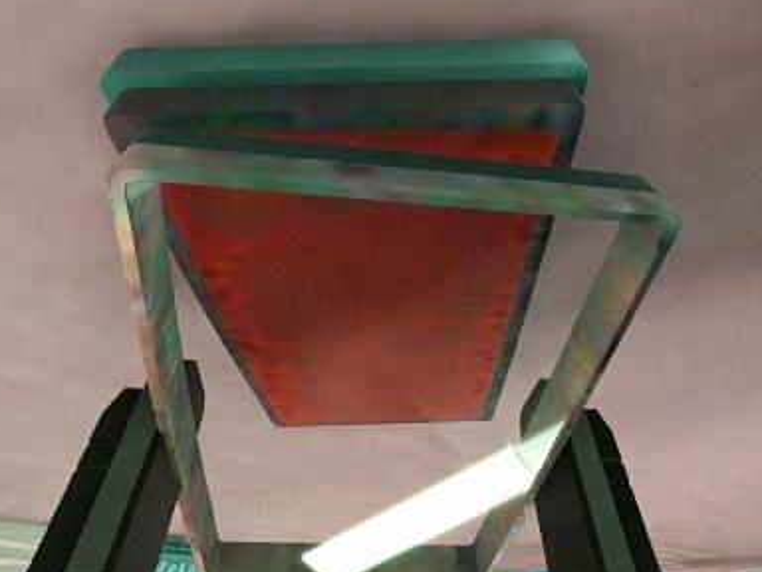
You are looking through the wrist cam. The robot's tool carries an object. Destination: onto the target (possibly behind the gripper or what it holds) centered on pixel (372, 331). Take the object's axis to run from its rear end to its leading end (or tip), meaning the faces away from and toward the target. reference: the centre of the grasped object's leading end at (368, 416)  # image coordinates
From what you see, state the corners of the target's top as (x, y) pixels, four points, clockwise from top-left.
(90, 113), (601, 107), (491, 424), (269, 431)
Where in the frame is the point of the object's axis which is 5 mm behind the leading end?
(368, 439)
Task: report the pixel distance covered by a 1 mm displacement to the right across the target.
4.3
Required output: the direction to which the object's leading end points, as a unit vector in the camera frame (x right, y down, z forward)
[-0.06, -0.54, 0.84]
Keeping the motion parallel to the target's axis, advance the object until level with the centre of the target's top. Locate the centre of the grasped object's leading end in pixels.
(370, 344)
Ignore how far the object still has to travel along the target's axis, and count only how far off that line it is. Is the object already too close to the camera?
No
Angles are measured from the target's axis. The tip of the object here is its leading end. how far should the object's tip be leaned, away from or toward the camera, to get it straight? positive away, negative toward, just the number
-12°
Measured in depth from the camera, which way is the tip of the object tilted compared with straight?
Away from the camera
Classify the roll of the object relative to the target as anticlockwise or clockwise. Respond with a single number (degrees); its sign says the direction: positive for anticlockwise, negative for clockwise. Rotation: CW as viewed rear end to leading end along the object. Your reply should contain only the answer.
-8
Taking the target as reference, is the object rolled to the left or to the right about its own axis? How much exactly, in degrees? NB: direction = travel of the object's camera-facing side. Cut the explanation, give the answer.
Right, 8 deg
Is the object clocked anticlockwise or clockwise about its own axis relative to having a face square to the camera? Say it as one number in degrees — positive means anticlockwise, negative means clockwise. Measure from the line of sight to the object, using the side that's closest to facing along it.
-4
